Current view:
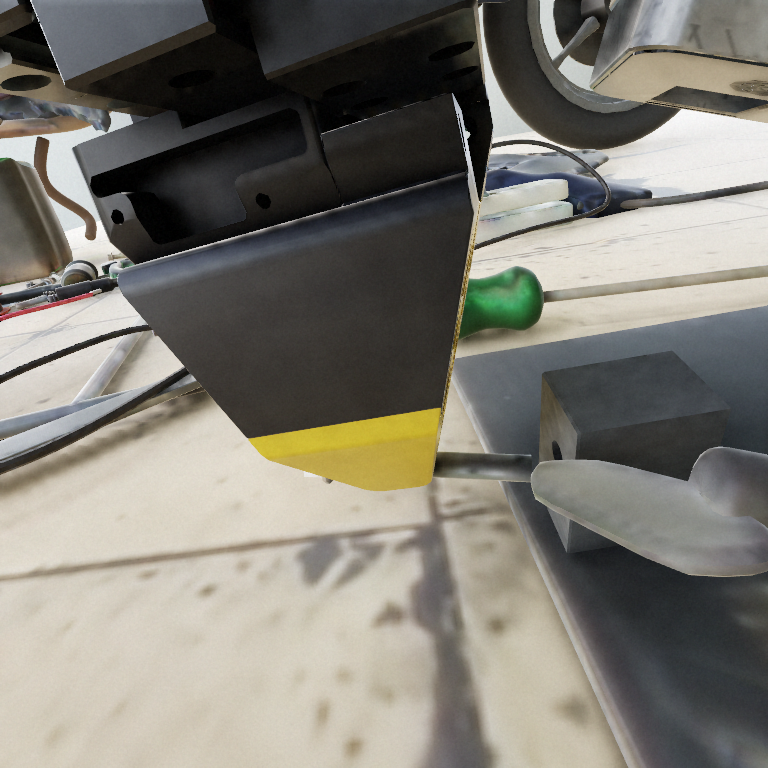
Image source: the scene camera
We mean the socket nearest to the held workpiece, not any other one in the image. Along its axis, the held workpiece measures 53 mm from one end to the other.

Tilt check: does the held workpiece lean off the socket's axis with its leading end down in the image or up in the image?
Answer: down
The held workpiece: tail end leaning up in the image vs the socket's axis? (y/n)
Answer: yes
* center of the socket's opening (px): x=557, y=454
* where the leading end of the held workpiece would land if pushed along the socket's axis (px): x=557, y=464
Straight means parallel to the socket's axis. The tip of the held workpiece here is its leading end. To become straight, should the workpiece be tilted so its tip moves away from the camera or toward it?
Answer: It should be tilted so its tip moves away from the camera.
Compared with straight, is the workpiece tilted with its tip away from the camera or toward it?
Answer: It's tilted with its tip toward the camera.
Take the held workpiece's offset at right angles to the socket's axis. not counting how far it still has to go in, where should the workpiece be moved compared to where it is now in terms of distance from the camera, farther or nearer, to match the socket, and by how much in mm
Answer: nearer, 2 mm
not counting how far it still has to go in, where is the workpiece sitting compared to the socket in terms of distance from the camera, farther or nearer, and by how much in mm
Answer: farther, 2 mm
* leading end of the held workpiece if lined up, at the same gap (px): x=530, y=459
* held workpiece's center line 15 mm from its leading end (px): x=463, y=465
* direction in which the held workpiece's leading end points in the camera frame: [0.98, 0.01, -0.20]
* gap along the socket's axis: 6 mm
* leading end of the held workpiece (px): x=531, y=468
